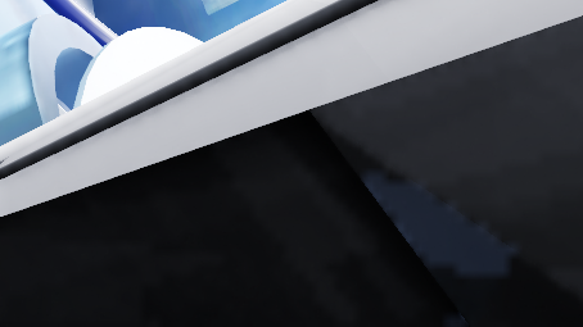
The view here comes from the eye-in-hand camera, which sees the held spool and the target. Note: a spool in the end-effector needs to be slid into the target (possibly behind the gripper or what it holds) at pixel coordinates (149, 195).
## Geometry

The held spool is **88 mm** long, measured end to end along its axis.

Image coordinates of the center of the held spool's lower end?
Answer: (206, 186)
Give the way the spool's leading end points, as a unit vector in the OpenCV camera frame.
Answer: [-0.83, 0.34, 0.44]
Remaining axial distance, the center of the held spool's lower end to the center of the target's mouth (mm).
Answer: 14.9 mm
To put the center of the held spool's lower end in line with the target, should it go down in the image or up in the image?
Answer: Up
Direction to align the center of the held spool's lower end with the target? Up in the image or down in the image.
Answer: Up
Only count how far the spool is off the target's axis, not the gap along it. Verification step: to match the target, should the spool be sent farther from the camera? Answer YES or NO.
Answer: YES
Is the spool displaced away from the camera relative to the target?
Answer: No
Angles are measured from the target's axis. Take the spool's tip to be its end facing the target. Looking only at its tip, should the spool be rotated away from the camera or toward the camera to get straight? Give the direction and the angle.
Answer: Toward the camera, 24.3°
